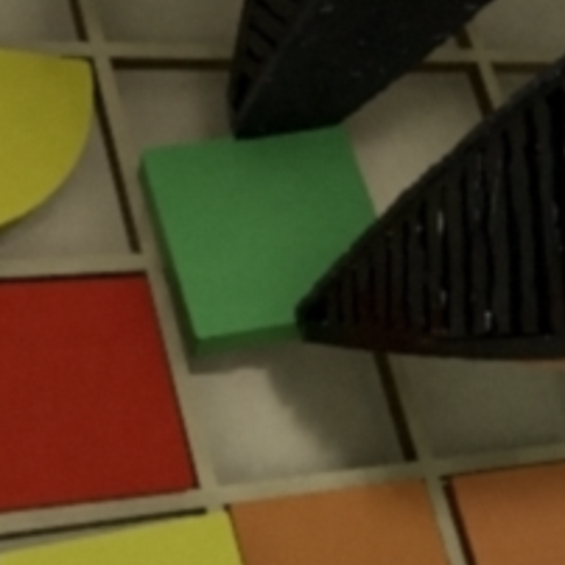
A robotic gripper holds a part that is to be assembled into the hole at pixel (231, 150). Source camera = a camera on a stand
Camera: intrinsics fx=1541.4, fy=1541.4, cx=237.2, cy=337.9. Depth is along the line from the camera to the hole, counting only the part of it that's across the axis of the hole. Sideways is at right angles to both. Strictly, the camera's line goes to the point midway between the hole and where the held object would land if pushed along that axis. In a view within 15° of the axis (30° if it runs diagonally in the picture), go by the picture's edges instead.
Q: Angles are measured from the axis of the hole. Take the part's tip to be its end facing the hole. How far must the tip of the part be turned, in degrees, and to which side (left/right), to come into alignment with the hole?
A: 12 degrees, left

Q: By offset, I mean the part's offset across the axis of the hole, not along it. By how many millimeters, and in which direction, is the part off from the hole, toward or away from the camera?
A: 11.9 mm toward the camera

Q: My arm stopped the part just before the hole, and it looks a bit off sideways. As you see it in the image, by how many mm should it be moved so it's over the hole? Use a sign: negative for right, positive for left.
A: +10.9 mm

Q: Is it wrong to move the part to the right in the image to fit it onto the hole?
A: Yes
